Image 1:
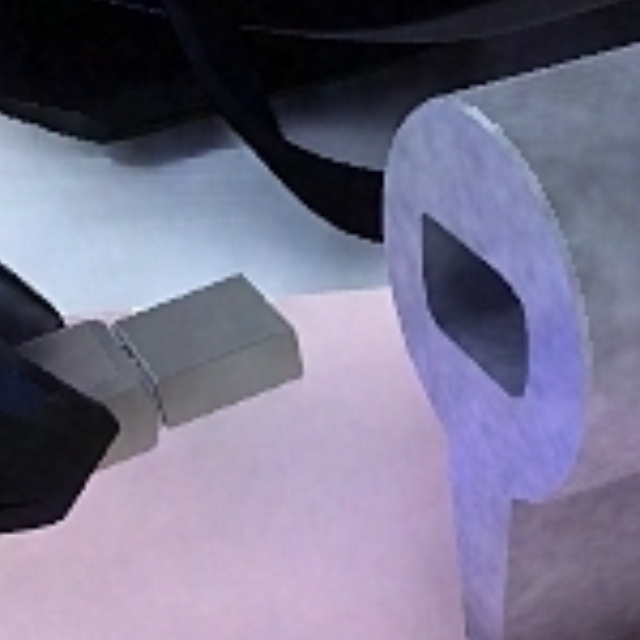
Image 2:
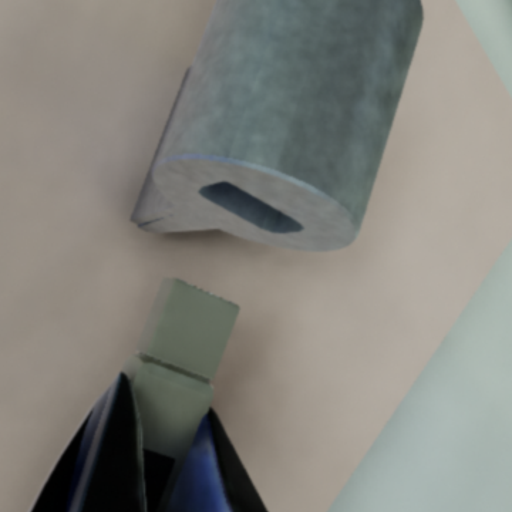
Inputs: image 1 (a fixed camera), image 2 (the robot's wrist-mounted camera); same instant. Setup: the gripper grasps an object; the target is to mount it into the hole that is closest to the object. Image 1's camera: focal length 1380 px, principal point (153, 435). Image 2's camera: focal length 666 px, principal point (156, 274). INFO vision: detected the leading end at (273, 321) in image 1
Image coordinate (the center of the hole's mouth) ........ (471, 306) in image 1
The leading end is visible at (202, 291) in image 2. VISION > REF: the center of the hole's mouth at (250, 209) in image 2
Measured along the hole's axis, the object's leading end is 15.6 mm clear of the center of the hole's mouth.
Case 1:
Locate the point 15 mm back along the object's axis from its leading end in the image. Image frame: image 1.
(102, 388)
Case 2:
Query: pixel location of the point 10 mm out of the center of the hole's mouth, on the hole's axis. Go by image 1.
(359, 340)
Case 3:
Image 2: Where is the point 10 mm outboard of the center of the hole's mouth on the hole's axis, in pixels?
(231, 267)
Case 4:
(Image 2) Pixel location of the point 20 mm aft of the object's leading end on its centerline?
(154, 417)
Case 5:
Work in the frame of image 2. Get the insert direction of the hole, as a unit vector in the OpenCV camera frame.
[0.34, -0.92, 0.19]
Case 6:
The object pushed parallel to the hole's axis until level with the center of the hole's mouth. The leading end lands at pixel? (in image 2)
(235, 197)
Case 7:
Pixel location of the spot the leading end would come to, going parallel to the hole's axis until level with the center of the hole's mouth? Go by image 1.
(447, 271)
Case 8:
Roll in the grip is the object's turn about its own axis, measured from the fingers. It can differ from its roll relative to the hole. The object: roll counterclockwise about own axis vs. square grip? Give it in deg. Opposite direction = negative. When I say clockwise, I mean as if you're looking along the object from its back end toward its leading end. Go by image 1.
-1
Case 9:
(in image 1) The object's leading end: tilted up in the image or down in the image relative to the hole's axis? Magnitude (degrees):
up, 5°
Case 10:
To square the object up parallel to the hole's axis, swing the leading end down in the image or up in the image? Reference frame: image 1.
down
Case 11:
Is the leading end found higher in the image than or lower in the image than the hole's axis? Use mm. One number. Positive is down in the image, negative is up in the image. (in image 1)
-3
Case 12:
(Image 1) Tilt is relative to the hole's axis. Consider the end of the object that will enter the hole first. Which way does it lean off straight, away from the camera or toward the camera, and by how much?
Toward the camera, 2°
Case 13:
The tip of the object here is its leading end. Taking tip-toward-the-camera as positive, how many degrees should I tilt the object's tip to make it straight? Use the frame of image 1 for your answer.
-2 degrees
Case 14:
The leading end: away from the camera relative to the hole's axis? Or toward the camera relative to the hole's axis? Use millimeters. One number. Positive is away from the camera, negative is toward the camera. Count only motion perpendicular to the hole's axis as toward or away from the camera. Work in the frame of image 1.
3
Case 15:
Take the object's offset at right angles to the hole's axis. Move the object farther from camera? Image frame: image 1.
No
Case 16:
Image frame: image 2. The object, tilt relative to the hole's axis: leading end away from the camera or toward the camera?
toward
